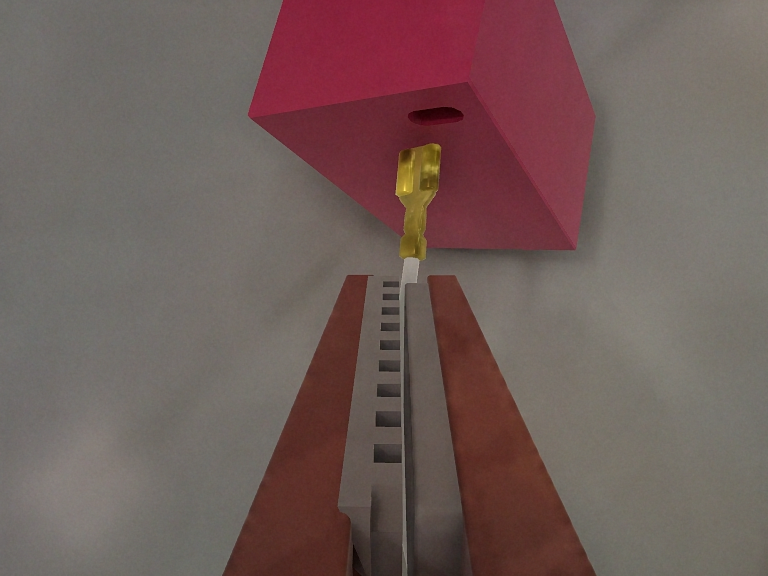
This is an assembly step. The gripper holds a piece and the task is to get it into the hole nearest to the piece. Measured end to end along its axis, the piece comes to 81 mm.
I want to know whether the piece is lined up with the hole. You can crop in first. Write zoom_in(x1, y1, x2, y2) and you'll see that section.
zoom_in(310, 60, 570, 320)
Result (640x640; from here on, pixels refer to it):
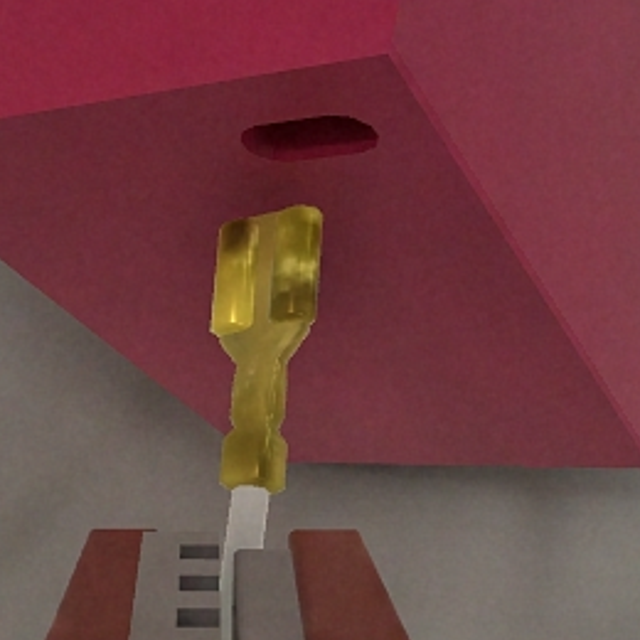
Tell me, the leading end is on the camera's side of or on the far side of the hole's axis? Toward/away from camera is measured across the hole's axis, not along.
far side
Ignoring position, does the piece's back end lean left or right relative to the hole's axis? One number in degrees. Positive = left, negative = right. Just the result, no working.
-10
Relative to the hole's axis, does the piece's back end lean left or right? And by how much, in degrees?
10° right
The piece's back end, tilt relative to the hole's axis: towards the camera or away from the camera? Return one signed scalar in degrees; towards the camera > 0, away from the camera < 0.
1
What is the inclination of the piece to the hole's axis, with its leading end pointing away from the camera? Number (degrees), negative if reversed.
1
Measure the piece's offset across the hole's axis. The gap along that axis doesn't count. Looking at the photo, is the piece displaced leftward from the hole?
Yes
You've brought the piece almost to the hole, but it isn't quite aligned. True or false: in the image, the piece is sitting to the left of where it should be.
True
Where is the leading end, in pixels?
(270, 212)
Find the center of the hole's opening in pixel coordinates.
(308, 139)
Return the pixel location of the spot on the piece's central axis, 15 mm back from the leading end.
(263, 436)
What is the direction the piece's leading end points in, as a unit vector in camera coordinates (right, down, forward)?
[0.05, -0.97, 0.24]
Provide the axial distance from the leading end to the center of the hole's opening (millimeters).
1.6
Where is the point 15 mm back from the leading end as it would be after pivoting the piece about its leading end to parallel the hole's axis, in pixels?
(220, 432)
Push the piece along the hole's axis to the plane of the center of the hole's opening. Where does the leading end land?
(275, 190)
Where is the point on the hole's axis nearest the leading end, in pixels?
(303, 162)
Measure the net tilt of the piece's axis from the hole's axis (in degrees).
10
